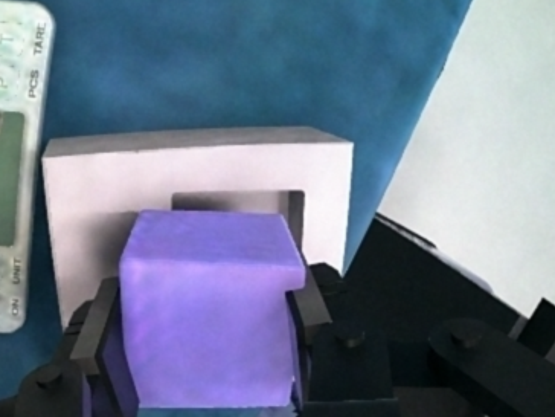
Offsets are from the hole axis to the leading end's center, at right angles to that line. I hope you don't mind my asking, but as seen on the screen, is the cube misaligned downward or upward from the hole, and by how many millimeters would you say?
Downward, 2.6 mm

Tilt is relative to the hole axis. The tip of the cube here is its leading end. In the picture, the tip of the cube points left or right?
right

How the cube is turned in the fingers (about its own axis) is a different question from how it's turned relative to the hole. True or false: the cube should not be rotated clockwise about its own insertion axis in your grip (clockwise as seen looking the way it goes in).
True

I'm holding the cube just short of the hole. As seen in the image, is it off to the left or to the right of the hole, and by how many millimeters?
To the left, 9.5 mm

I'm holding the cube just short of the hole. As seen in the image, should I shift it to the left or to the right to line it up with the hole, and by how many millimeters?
To the right, 9.5 mm

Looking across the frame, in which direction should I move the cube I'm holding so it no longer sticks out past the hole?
To the right.
